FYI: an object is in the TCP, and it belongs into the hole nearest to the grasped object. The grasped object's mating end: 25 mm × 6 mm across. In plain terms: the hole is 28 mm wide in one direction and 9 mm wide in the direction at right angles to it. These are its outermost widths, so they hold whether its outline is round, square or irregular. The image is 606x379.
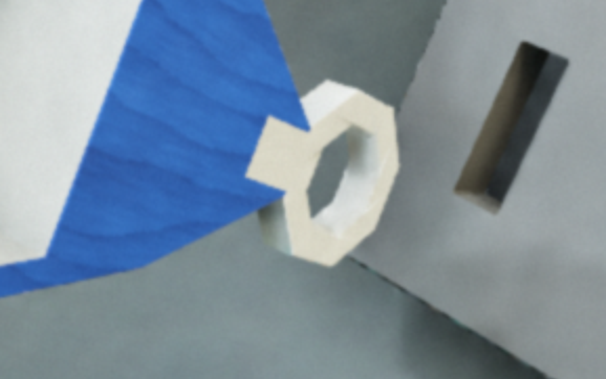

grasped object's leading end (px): [372, 192]
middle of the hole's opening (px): [509, 128]
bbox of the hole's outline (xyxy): [452, 39, 570, 216]
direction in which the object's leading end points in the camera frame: [0.61, 0.19, 0.77]
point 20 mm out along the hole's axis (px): [455, 120]
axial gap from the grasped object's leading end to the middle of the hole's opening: 25.3 mm
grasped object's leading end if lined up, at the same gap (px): [439, 118]
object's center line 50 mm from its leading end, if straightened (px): [158, 187]
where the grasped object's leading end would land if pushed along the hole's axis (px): [446, 194]
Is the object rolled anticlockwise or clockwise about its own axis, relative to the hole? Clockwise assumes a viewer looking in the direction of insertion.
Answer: anticlockwise
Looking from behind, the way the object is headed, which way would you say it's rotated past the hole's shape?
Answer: Counterclockwise.
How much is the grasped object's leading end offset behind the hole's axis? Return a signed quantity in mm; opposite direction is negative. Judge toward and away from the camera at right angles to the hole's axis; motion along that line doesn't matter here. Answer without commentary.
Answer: 10.2
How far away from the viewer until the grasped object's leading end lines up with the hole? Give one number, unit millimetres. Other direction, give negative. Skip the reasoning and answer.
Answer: -10.2
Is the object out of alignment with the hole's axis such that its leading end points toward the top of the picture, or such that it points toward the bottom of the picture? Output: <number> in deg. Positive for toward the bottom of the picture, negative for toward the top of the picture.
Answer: 11
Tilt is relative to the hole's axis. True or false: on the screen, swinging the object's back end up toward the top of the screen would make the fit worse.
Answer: True
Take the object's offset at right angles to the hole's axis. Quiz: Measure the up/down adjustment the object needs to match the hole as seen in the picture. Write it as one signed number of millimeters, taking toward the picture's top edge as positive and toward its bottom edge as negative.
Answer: +11.9 mm
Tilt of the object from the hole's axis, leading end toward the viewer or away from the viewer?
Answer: toward
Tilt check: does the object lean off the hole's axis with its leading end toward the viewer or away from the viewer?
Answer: toward
